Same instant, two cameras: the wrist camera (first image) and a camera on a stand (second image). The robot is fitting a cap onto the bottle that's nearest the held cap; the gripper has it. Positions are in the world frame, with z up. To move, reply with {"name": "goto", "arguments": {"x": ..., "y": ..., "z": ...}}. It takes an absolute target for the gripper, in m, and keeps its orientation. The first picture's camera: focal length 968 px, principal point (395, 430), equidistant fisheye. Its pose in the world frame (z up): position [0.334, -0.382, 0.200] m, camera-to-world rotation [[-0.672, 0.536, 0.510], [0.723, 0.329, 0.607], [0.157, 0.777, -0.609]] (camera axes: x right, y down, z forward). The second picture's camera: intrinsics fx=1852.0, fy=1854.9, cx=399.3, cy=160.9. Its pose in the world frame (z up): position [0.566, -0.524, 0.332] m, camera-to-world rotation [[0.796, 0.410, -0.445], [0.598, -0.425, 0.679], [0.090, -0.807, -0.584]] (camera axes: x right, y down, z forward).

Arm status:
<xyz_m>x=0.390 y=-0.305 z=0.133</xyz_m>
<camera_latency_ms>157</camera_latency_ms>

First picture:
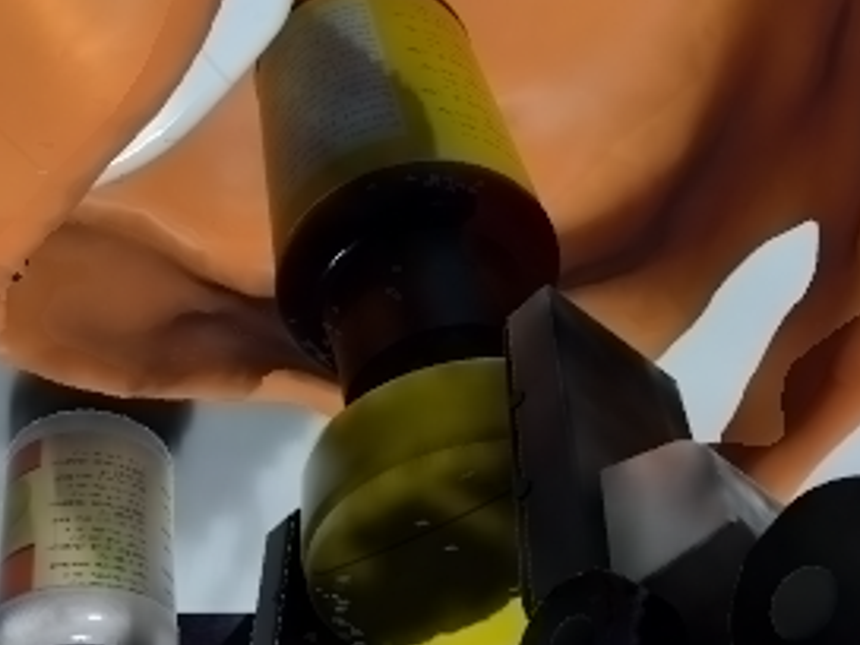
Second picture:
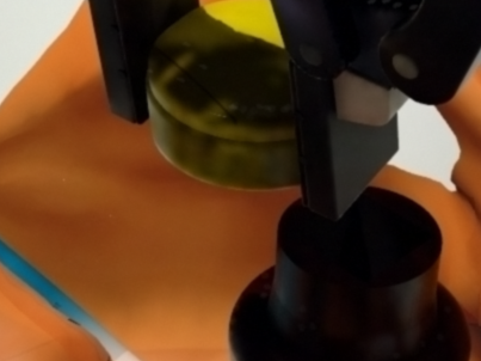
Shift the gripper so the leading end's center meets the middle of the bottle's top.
{"name": "goto", "arguments": {"x": 0.403, "y": -0.287, "z": 0.103}}
